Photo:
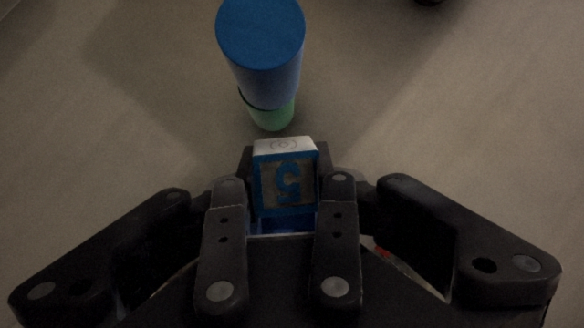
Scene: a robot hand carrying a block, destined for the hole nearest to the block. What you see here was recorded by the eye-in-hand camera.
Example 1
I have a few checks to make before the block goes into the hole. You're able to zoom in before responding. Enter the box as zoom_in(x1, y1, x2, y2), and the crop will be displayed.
zoom_in(180, 90, 360, 270)
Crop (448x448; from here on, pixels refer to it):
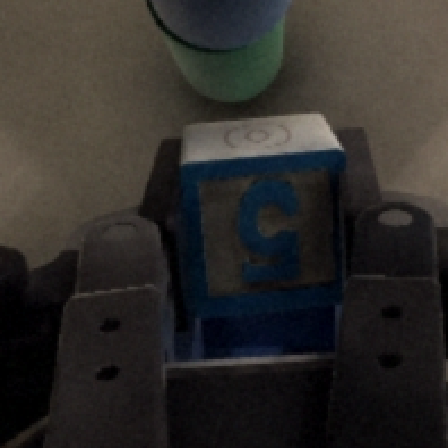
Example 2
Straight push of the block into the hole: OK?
Not yet. Swing the block's back end 3° to the right and 13° toward the viewer, pivoting on its leading end. Turn it 4° clockwise, as seen from its back end. Shift the block 2.6 mm away from the viewer. Then push it straight in.
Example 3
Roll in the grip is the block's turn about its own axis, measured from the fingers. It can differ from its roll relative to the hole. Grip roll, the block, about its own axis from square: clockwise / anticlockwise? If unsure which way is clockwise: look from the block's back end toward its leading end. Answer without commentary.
anticlockwise
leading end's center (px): [268, 280]
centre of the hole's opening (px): [268, 330]
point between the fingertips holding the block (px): [266, 177]
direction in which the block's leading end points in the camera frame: [0.07, 0.95, 0.30]
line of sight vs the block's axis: 67°
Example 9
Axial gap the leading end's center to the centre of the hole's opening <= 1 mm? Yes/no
no
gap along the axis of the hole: 14.9 mm
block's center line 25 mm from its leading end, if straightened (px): [265, 169]
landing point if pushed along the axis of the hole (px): [270, 338]
